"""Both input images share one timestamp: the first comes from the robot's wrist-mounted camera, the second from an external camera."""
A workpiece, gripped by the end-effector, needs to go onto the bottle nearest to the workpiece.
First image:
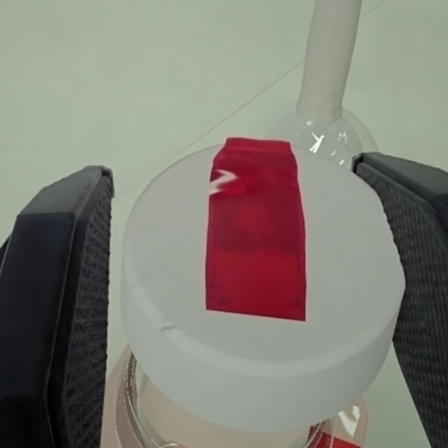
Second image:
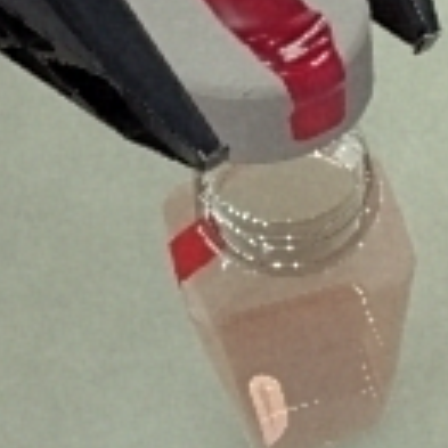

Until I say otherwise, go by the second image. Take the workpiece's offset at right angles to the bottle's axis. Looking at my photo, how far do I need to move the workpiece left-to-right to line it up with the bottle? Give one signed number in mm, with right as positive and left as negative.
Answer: +3.1 mm
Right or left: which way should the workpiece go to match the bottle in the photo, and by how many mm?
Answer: Right, 3.1 mm
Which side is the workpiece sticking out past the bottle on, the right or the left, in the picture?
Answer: left
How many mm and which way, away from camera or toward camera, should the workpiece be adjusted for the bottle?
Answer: 1.0 mm away from the camera.
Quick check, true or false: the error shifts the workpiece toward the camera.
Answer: True
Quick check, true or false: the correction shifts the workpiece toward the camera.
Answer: False
